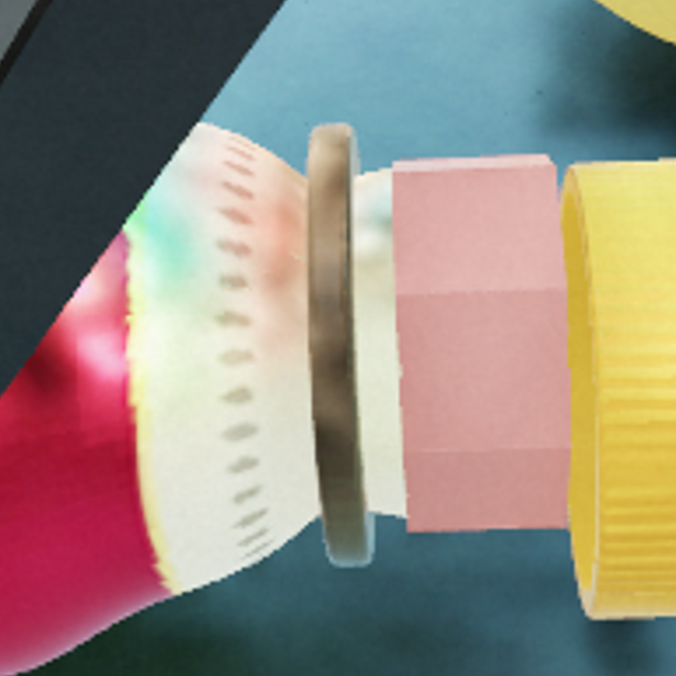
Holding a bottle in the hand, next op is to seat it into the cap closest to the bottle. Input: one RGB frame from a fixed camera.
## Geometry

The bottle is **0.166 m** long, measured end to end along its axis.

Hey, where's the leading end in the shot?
(556, 335)

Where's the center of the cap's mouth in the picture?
(576, 389)

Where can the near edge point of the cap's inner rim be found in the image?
(594, 392)

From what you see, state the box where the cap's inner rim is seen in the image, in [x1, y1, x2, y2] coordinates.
[559, 190, 596, 591]

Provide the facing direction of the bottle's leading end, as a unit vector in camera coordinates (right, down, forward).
[1.00, -0.04, -0.08]

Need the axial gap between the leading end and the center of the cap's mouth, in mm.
1.3 mm

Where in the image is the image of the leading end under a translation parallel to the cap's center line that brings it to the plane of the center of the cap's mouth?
(572, 335)

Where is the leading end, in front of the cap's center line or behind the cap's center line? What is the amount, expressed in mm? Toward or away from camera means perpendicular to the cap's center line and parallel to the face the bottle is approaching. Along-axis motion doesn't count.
Hard to tell from this view: probably between 5.0 mm in front and 10.0 mm behind. I'd look again from closer, or from another side.

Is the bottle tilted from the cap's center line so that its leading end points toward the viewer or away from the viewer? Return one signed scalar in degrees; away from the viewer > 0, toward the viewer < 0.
-1

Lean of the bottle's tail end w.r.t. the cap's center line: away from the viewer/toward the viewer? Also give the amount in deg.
away, 1 deg

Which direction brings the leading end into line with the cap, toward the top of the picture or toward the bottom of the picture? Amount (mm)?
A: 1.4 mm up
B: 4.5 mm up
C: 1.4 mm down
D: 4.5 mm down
D

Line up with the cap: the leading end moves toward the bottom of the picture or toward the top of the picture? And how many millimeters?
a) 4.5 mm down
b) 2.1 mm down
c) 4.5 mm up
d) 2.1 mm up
a

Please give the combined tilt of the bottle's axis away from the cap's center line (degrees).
1 deg
